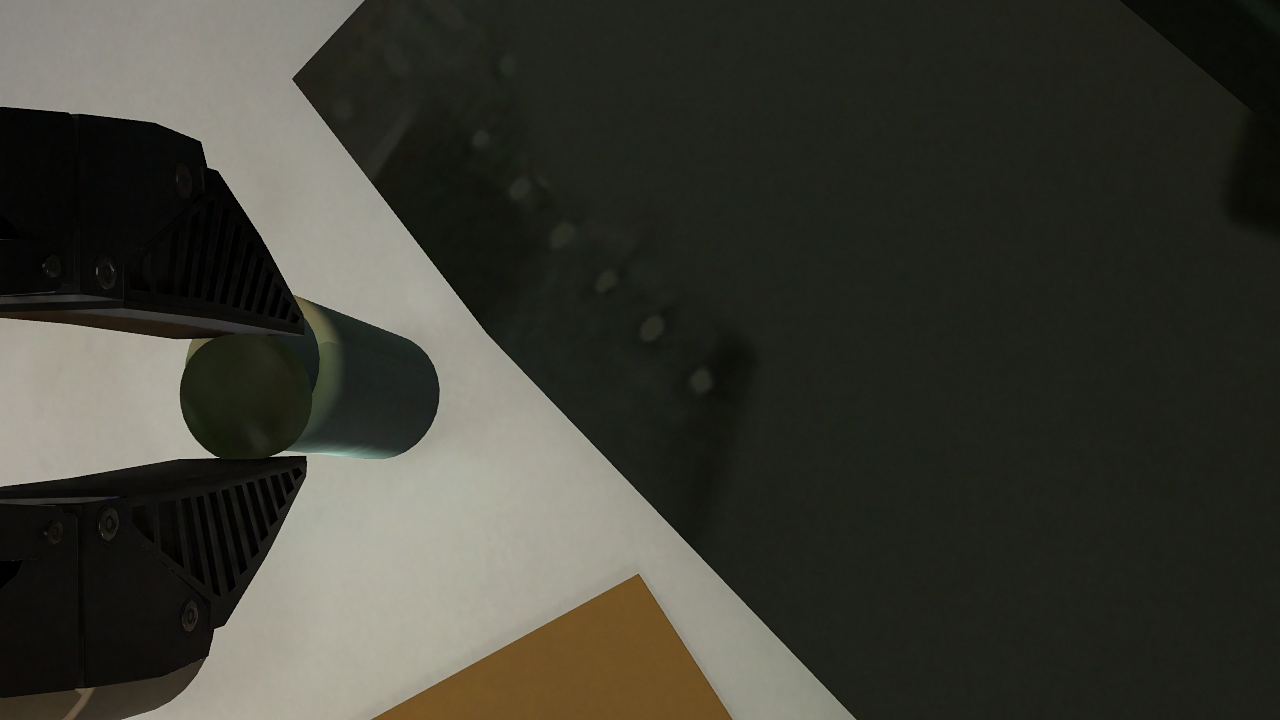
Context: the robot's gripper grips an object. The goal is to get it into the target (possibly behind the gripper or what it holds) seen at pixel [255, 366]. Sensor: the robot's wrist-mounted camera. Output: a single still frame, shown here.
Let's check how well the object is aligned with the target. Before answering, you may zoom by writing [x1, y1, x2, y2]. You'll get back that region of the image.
[120, 210, 560, 650]
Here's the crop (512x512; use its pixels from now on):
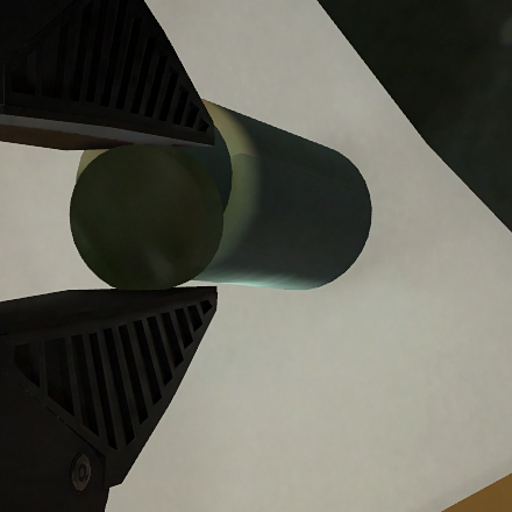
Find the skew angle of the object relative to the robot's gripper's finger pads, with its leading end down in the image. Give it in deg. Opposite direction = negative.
-7
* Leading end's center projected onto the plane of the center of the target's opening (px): [229, 228]
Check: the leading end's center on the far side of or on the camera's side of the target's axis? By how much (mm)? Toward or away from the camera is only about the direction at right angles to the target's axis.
18.1 mm to the camera's side
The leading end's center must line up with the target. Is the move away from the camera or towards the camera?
Away
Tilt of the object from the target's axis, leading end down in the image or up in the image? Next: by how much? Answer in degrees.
13° up
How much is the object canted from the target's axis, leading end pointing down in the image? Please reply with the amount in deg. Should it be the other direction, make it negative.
-13
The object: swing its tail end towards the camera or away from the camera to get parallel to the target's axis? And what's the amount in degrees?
3° away
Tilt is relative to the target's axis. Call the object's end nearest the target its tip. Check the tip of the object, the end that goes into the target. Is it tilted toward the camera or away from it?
Away from it
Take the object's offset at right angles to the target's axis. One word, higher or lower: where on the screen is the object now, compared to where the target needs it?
lower
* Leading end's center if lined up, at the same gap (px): [79, 163]
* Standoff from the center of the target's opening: 24.7 mm
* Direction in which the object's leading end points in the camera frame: [0.19, -0.09, 0.98]
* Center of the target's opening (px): [157, 181]
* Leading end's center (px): [157, 215]
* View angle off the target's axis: 34°
